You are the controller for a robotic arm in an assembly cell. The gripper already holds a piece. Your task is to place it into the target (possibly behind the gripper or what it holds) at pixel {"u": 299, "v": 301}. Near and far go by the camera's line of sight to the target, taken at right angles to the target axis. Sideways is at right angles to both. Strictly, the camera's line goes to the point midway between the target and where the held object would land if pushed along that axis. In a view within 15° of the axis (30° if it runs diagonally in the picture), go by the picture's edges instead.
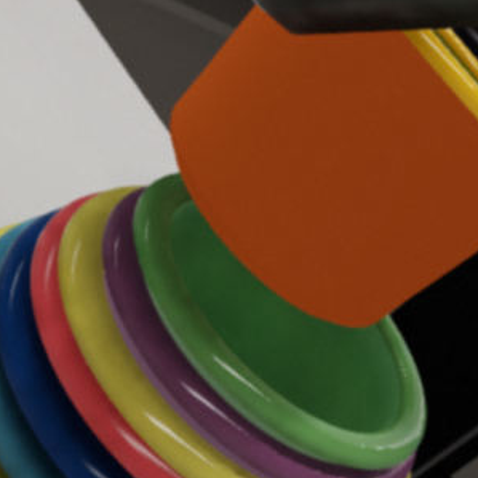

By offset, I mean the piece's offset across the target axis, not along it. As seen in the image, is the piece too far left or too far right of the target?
Too far left
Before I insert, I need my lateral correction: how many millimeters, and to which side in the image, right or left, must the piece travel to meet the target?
11 mm, right
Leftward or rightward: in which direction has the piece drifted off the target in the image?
Leftward
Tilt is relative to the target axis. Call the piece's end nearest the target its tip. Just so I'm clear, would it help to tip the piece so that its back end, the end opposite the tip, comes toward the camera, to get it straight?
Yes
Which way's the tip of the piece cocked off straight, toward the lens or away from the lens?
Toward
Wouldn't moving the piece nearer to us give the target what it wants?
Yes
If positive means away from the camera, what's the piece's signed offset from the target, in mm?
+1 mm
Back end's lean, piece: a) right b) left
a
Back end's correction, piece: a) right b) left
b
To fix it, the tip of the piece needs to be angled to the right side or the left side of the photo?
It needs to be angled to the right side.
